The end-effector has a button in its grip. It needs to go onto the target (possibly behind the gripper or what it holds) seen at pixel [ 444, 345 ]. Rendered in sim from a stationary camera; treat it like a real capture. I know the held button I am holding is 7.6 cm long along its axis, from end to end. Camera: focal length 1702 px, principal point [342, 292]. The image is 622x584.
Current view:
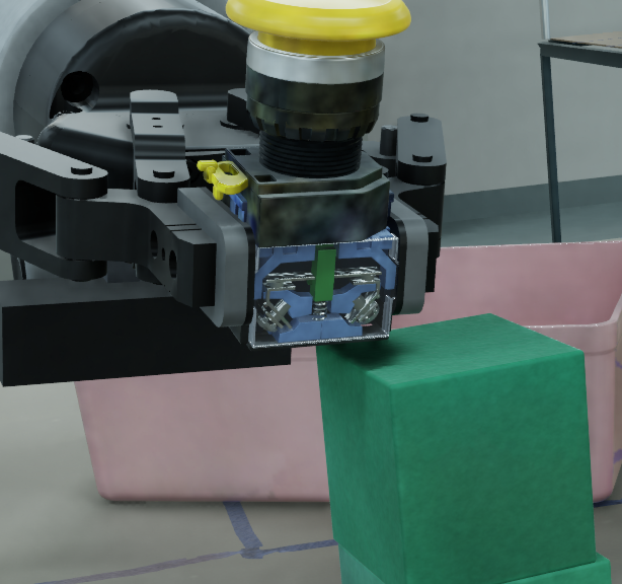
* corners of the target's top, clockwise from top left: [313, 342], [491, 312], [586, 349], [389, 385]
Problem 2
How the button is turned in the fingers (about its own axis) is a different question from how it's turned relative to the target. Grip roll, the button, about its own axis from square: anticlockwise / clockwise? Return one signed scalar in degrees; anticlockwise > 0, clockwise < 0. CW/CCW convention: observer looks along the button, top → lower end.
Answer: 0
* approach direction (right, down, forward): [0.09, 0.98, 0.20]
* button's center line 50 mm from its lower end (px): [315, 107]
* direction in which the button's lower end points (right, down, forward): [-0.06, 0.92, 0.38]
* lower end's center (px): [302, 322]
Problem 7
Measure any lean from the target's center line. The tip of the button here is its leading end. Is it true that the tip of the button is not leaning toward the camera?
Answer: Yes
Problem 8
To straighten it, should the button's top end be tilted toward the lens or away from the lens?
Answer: Away from the lens, 11 degrees.
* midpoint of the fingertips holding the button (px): [317, 268]
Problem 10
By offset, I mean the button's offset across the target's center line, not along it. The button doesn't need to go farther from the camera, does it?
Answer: Yes, it does.
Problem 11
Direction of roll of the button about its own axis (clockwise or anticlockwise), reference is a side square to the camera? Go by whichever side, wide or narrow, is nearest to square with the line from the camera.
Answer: anticlockwise
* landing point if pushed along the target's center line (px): [307, 368]
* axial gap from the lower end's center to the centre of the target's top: 10.7 mm
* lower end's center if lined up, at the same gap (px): [441, 300]
